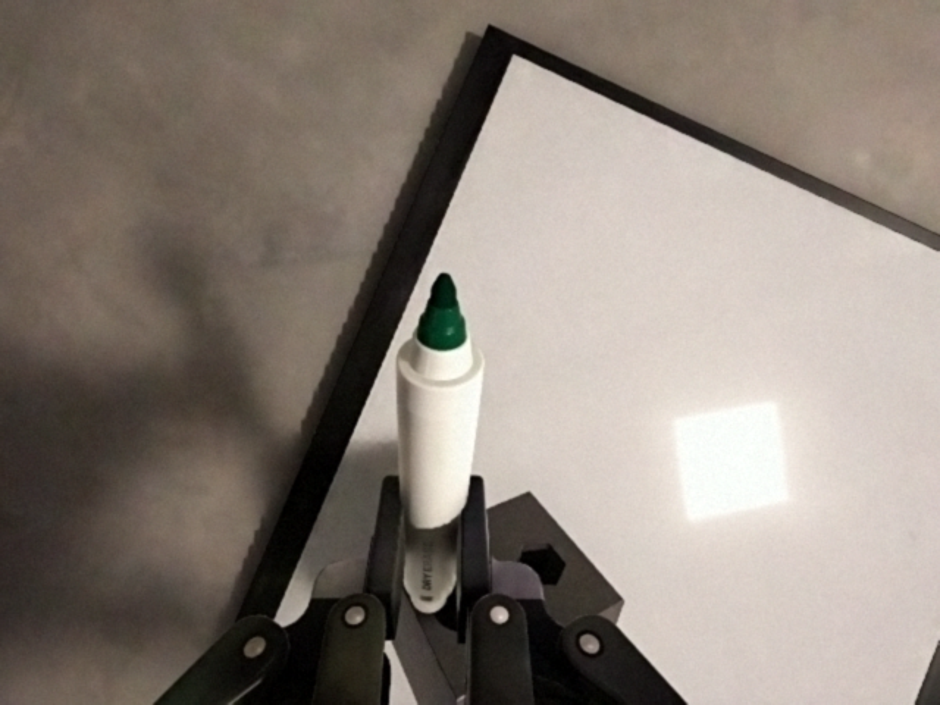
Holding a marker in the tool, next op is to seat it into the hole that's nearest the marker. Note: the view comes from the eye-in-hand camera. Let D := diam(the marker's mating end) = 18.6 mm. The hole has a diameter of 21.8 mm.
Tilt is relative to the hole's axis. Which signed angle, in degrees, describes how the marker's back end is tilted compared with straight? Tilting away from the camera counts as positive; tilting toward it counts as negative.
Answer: -10°
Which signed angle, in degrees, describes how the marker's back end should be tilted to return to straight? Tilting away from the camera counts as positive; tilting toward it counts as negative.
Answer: +10°
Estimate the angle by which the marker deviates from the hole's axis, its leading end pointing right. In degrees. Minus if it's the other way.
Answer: -1
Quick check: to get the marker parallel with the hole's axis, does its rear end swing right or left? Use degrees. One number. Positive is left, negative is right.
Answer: 1
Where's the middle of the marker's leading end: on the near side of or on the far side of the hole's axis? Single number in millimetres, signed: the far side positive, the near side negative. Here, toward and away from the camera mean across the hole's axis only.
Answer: 0
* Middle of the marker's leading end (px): (429, 594)
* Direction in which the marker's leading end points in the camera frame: [-0.07, 0.75, 0.65]
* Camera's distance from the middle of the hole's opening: 20.1 cm
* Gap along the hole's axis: 4 mm
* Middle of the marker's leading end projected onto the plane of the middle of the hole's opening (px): (428, 601)
